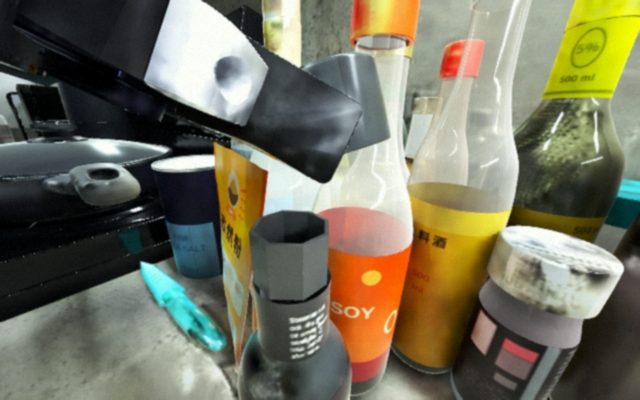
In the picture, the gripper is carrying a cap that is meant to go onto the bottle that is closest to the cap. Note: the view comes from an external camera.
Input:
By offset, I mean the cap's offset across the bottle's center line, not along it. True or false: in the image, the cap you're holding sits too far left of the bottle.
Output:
False
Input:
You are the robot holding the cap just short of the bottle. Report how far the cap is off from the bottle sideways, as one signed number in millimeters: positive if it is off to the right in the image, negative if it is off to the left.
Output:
+17.0 mm
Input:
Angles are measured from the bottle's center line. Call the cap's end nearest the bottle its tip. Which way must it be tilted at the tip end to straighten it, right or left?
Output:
left
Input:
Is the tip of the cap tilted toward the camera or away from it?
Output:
toward
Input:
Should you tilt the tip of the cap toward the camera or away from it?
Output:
away
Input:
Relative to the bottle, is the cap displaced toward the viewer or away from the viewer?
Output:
Away from the viewer
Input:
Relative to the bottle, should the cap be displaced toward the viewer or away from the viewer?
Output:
Toward the viewer
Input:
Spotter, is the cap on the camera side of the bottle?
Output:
No
